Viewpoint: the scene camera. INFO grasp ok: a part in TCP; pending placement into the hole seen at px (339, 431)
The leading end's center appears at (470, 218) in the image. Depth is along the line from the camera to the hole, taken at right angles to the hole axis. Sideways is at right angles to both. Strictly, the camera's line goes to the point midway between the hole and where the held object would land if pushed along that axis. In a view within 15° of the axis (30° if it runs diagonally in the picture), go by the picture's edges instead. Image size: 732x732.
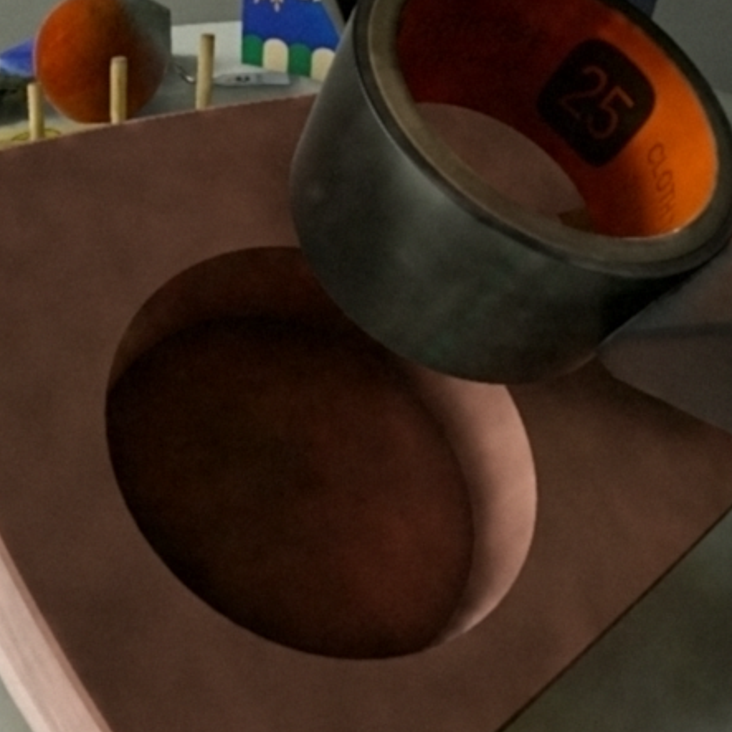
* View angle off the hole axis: 36 degrees
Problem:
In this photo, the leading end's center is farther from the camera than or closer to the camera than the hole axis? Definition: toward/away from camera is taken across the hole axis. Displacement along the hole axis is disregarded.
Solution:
Farther
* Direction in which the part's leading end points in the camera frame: [-0.49, 0.33, 0.81]
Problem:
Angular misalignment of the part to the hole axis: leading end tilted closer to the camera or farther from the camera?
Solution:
Farther
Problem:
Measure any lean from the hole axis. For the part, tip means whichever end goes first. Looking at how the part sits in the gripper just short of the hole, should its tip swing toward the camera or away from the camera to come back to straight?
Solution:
Its tip should swing 11° toward the camera.
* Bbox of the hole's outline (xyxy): [105, 247, 535, 658]
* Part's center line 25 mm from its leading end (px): (570, 91)
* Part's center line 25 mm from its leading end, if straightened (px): (589, 79)
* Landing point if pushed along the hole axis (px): (427, 271)
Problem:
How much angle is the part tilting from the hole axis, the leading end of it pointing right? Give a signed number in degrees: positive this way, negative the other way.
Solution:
1
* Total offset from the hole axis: 29.8 mm
